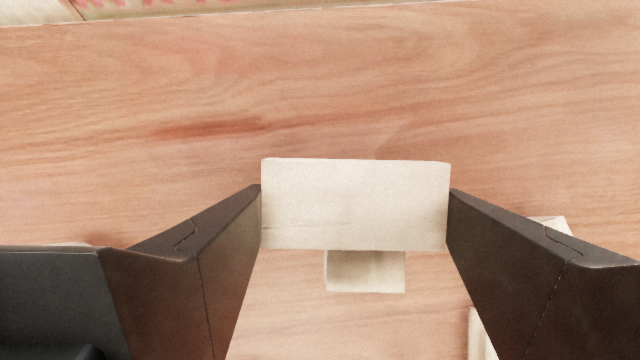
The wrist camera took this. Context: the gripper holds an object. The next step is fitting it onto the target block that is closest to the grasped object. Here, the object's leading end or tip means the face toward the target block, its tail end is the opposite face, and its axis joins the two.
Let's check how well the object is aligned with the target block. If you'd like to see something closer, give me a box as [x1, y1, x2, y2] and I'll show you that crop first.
[200, 20, 500, 320]
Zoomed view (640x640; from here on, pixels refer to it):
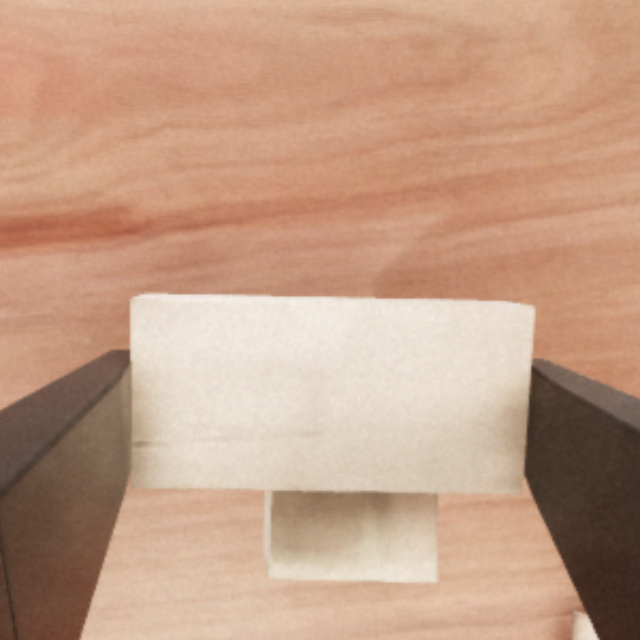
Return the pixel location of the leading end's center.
(321, 382)
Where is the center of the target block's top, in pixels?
(354, 496)
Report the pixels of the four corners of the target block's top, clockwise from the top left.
(270, 409), (438, 413), (441, 585), (267, 582)
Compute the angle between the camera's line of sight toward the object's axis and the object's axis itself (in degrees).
12
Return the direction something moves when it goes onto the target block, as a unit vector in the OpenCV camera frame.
[-0.02, 0.12, 0.99]
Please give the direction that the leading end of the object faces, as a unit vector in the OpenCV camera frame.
[-0.01, -0.12, 0.99]
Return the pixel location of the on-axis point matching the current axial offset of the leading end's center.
(360, 500)
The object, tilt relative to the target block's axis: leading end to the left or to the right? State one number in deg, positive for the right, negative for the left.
1
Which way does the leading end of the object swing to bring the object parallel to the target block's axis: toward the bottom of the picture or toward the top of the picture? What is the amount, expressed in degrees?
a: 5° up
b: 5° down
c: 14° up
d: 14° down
d
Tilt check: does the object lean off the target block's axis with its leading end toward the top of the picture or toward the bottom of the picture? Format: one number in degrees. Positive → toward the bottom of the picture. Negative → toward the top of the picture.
-14
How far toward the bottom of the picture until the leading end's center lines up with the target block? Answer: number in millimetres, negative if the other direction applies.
19.7
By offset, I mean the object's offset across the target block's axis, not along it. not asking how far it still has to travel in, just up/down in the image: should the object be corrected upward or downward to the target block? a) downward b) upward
a
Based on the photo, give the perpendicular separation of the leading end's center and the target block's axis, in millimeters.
20.7
